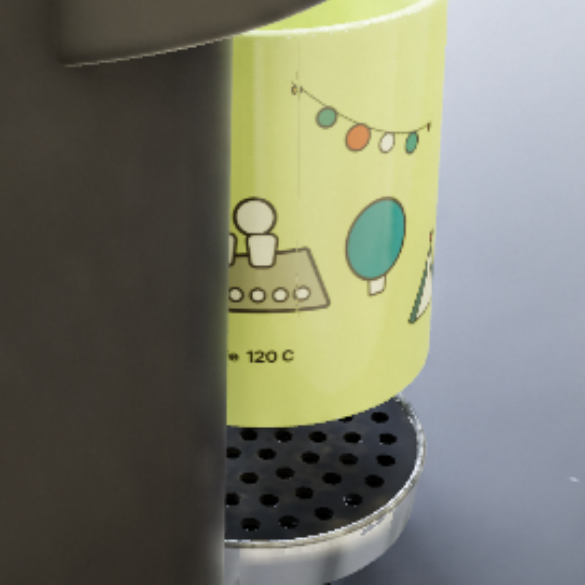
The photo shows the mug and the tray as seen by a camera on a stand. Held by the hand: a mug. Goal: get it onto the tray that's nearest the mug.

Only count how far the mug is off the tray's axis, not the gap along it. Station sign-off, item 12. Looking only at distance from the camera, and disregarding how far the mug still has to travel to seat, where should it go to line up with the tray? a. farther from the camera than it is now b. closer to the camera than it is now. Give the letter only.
b
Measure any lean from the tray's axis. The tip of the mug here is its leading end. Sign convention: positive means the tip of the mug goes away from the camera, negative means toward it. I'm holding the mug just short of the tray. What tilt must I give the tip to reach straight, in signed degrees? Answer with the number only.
5
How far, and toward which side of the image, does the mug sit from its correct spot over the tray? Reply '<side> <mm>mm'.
right 4.5mm
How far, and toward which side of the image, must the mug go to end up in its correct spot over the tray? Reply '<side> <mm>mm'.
left 4.5mm
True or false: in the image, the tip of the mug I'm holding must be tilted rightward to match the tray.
False
